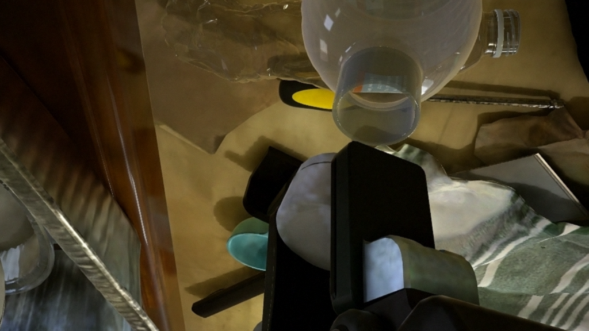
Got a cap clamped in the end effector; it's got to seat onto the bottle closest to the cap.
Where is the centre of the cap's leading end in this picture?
[345, 192]

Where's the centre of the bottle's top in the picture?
[374, 115]

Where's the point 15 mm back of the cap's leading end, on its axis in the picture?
[326, 238]

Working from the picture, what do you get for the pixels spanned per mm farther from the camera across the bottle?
2.6

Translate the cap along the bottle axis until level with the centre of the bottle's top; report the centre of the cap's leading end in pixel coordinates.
[360, 104]

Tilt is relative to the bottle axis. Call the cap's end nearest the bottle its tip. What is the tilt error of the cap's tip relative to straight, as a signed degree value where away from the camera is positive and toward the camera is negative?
+3°

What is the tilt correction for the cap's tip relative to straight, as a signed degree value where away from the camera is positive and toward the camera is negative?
-3°

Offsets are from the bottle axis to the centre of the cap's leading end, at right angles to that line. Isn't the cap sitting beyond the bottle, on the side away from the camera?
No

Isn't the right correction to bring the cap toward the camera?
No

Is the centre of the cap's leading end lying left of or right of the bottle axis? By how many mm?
left, 4.5 mm

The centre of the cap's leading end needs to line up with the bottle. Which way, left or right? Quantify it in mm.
right, 4.5 mm
